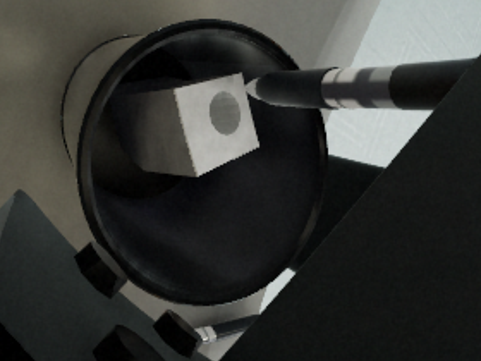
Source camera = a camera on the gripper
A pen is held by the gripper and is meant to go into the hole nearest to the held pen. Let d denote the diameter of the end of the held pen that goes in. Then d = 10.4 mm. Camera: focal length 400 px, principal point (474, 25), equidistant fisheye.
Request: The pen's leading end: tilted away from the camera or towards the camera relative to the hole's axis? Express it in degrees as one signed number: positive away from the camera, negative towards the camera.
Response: 19.6
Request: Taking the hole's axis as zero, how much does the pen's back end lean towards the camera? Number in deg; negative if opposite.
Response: 19.6
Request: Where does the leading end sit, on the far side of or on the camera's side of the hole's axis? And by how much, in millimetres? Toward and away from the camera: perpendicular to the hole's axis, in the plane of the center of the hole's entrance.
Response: 4 mm to the far side
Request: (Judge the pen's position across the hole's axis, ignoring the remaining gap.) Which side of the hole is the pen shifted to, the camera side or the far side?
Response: The far side, 4 mm.
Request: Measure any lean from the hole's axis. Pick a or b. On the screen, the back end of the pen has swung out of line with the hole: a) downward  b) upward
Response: a
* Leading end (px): (248, 88)
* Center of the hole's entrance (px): (225, 113)
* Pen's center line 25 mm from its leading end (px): (282, 88)
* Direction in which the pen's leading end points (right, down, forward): [-0.85, 0.12, 0.52]
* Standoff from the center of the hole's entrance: 10 mm
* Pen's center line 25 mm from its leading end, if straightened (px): (301, 81)
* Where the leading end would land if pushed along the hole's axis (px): (229, 90)
